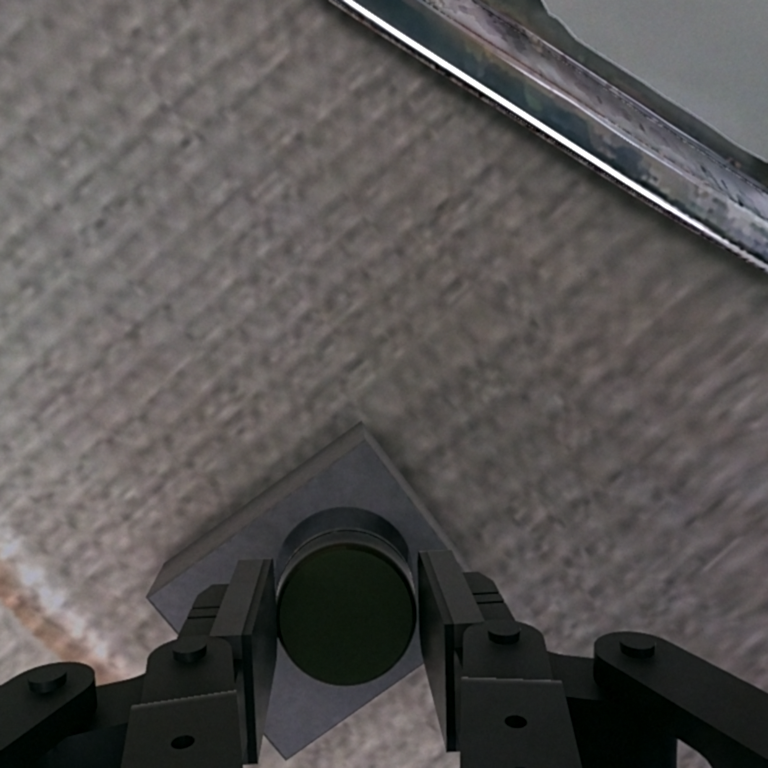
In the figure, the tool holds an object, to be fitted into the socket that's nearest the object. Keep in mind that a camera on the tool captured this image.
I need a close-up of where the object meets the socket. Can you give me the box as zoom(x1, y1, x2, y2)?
zoom(180, 420, 450, 690)
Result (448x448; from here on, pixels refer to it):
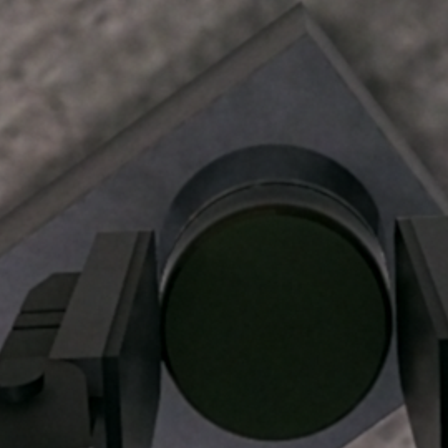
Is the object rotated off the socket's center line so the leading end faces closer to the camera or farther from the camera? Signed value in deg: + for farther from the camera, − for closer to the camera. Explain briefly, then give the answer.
If it were straight, the object would be seen about 25° from end-on
It's seen about 14° from end-on
Its tail end leans 25 - 14 = 11° closer to the camera, so its leading end points farther from the camera
=> 11
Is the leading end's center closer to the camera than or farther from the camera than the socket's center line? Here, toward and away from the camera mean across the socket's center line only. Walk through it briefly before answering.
Leading end at (275,290), socket at (272,253)
Gap along the axis ≈ 20.1 mm
Pushed straight in, it lands at (272,234)
Its miss has a component of 19.5 px closer to the camera
Scale that way ≈ 6.04 px/mm
Offset = 19.5 / 6.04 = 3.2 mm
=> closer
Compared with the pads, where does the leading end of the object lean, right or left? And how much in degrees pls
0°
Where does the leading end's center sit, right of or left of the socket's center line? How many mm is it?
right, 0.2 mm
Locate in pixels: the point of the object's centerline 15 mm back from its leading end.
(275,319)
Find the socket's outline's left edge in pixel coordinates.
(157,262)
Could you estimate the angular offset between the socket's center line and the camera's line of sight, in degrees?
23°
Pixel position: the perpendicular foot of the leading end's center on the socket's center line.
(275,312)
